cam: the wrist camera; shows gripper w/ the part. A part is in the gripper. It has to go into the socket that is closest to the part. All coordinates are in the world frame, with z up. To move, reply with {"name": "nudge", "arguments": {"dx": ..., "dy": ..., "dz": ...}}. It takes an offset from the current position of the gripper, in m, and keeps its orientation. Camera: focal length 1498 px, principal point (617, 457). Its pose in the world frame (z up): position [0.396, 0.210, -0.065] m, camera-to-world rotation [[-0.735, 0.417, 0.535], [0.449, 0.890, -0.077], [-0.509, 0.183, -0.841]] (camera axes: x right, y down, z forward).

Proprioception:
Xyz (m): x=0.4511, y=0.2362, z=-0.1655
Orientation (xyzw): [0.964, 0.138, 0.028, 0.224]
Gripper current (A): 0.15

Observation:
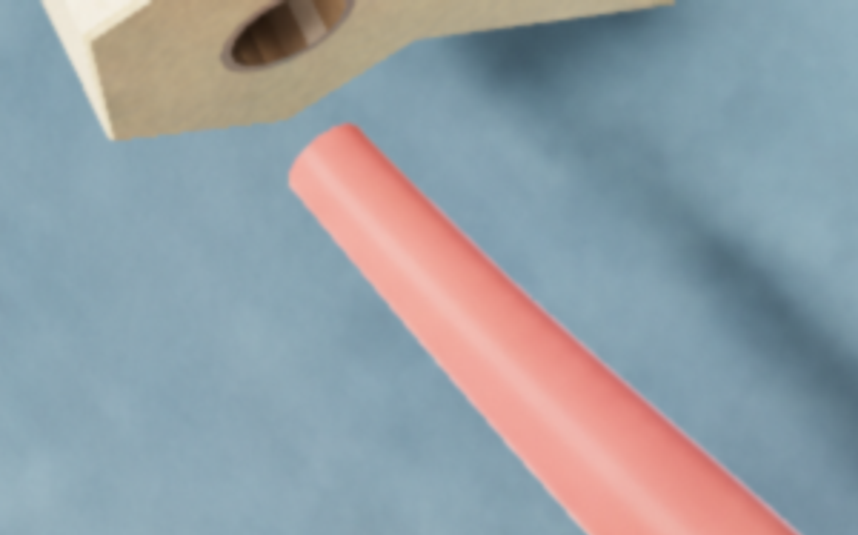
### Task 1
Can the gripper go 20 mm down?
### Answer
{"name": "nudge", "arguments": {"dx": 0.0000, "dy": 0.0000, "dz": -0.0200}}
